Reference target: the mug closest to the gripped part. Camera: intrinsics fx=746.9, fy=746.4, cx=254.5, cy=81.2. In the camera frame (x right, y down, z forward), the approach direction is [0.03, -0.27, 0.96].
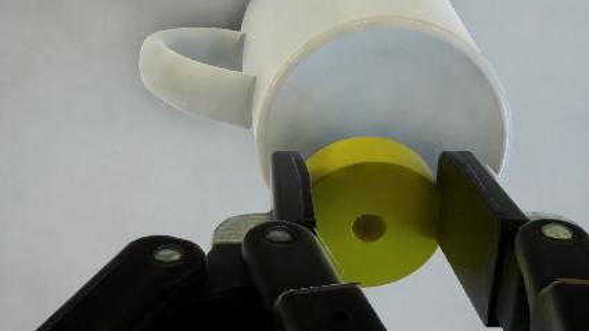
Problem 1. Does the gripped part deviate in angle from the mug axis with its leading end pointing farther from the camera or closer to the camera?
closer
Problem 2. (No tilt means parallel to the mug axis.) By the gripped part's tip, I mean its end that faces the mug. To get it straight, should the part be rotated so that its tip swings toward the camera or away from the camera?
Away from the camera
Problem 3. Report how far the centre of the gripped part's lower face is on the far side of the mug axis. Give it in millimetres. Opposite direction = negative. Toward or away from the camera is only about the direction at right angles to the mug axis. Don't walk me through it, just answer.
8.9
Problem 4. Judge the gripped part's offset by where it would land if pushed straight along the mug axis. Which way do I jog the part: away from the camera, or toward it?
toward
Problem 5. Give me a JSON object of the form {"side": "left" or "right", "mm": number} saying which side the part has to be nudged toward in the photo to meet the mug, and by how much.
{"side": "right", "mm": 9.6}
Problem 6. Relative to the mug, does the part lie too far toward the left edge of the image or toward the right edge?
It lies too far toward the left edge.
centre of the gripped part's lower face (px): (361, 200)
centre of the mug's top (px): (383, 141)
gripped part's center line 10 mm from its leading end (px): (367, 225)
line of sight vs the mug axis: 22°
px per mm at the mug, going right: 4.0
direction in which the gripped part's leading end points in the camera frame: [-0.03, -0.45, 0.89]
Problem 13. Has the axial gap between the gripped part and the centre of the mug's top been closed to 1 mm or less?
no
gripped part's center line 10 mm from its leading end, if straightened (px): (365, 218)
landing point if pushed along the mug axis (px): (356, 183)
